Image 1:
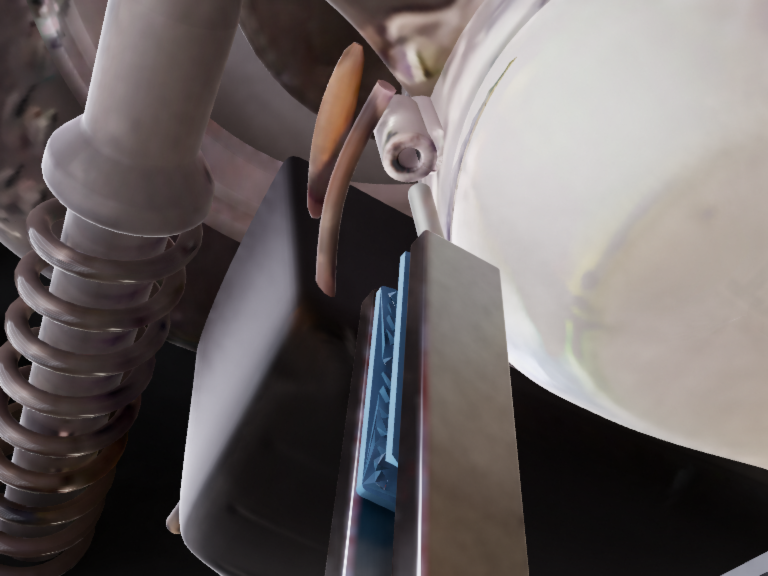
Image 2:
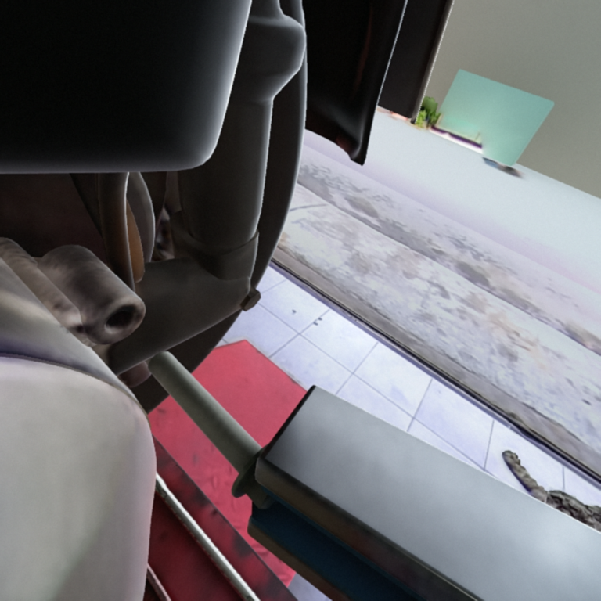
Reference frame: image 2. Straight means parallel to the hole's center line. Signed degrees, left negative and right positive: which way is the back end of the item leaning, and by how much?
-2°
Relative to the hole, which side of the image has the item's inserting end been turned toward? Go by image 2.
Right
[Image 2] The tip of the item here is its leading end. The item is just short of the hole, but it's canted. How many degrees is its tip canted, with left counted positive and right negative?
-2°
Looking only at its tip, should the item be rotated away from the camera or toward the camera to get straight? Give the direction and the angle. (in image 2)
Toward the camera, 7°
